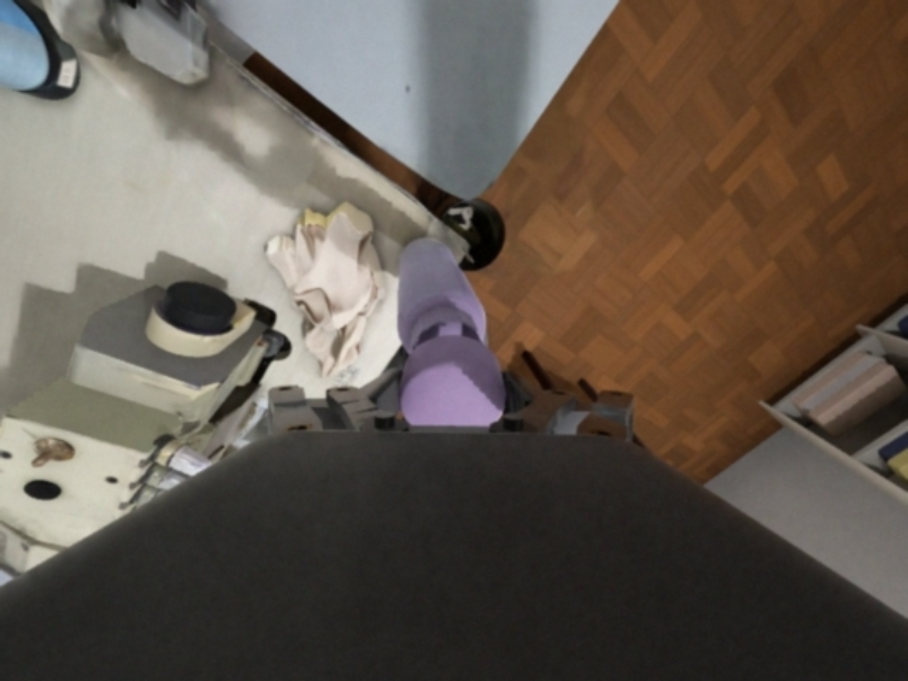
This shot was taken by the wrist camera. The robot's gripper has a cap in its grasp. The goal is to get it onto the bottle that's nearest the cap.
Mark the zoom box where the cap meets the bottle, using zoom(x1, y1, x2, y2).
zoom(370, 320, 520, 470)
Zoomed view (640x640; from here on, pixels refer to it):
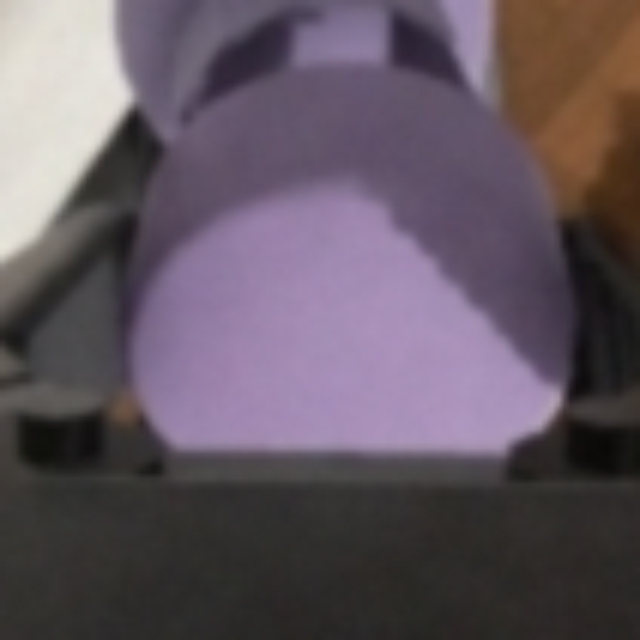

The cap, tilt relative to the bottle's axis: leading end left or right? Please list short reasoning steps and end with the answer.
Leading end at [348, 232]
20 mm back along its center line: [347, 334]
If it were straight, that would be at [370, 325]
The difference has a component of 24.3 px left
At about 8.12 px/mm, that's 24.3 / 8.12 = 3.0 mm
Its rear end leans asin(3.0 / 20) = 9° that way, so its leading end points right
Final answer: right

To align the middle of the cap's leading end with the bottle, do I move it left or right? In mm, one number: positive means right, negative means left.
1.5

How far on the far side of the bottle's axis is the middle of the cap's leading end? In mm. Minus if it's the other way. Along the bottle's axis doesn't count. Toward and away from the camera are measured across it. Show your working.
Leading end at [348, 232], bottle at [336, 142]
Gap along the axis ≈ 28.0 mm
Pushed straight on, it lands at [323, 130]
Its miss has a component of 15.4 px closer to the camera
Scale that way ≈ 5.56 px/mm
Offset = 15.4 / 5.56 = 2.8 mm
Final answer: -2.8

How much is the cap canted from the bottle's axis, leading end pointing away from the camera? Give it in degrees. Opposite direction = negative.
-2
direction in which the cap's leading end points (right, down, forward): [0.00, -0.53, 0.85]
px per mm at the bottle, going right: 6.4
